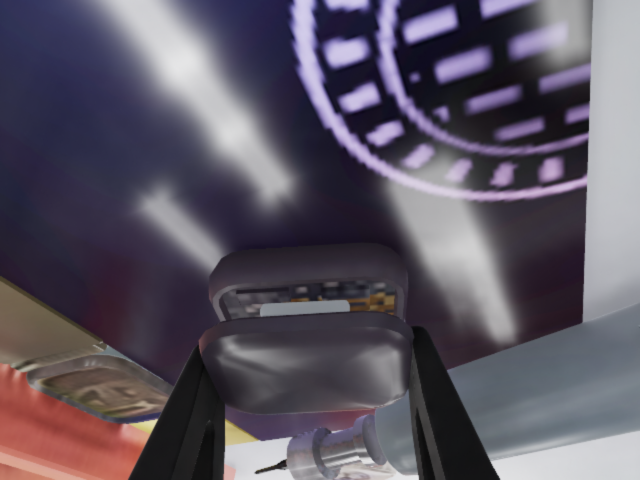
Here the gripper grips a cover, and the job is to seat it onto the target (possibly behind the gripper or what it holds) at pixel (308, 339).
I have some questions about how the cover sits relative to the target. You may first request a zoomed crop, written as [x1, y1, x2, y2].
[140, 130, 490, 480]
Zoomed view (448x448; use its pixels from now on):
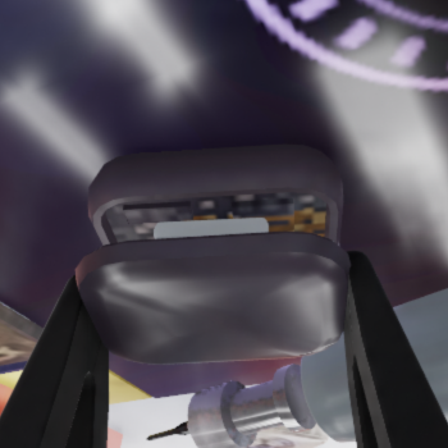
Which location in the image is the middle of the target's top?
(216, 267)
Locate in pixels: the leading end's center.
(217, 296)
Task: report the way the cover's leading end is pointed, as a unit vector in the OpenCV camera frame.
[-0.02, -0.72, 0.69]
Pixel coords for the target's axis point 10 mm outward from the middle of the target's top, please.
(216, 319)
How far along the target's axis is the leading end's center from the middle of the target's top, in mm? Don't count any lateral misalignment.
9.8 mm
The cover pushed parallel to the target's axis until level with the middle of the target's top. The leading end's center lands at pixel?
(217, 244)
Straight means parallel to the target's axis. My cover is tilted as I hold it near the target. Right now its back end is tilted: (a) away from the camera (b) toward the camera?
b
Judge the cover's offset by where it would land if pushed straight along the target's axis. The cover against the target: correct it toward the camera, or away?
away
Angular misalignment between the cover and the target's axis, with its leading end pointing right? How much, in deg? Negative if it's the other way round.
0
